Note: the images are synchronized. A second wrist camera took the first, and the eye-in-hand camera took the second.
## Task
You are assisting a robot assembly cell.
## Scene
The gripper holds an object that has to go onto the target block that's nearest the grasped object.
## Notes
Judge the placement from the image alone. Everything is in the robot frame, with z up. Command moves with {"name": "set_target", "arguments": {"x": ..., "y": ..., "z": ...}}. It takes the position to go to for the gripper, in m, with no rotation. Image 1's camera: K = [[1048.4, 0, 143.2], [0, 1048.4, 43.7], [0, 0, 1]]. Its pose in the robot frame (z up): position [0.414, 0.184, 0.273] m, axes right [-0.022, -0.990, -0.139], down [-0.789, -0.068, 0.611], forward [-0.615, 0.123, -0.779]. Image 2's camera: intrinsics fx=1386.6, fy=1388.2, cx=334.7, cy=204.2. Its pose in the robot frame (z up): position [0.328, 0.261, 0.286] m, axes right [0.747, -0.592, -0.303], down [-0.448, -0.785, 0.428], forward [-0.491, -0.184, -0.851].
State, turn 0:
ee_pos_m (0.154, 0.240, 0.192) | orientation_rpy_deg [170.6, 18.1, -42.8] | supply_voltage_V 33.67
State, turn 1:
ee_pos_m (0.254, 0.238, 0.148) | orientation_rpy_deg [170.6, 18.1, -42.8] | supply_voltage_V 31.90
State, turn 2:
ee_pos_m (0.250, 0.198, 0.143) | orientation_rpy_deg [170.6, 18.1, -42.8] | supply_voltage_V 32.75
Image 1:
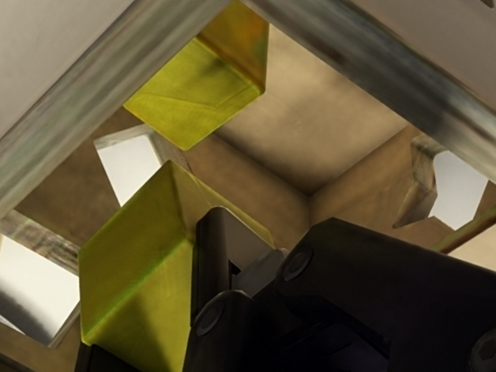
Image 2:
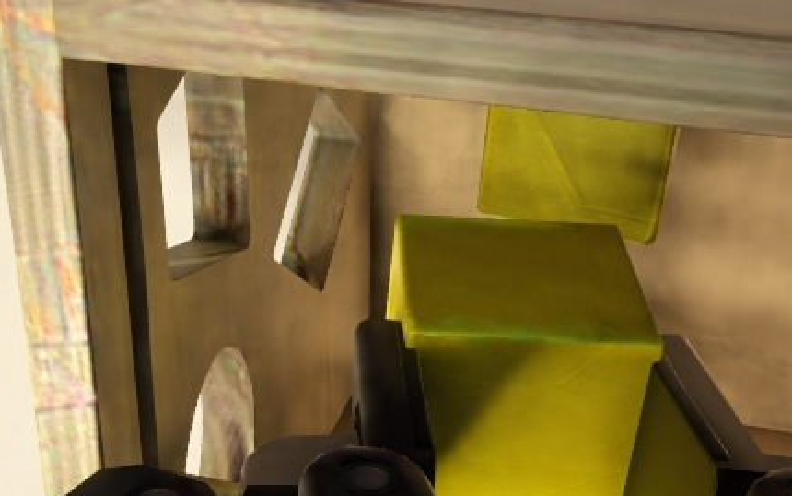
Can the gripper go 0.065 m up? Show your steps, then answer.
Now at (0.250, 0.198, 0.143)
Move by (0.000, 0.000, 0.065)
x: 0.250 + 0.000 = 0.250
y: 0.198 + 0.000 = 0.198
z: 0.143 + 0.065 = 0.208
So: {"name": "set_target", "arguments": {"x": 0.250, "y": 0.198, "z": 0.208}}
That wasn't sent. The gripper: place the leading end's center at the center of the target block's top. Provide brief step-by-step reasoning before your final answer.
Now at (0.250, 0.198, 0.143)
Move by (0.008, 0.003, -0.039)
x: 0.250 + 0.008 = 0.258
y: 0.198 + 0.003 = 0.201
z: 0.143 - 0.039 = 0.104
So: {"name": "set_target", "arguments": {"x": 0.258, "y": 0.201, "z": 0.104}}
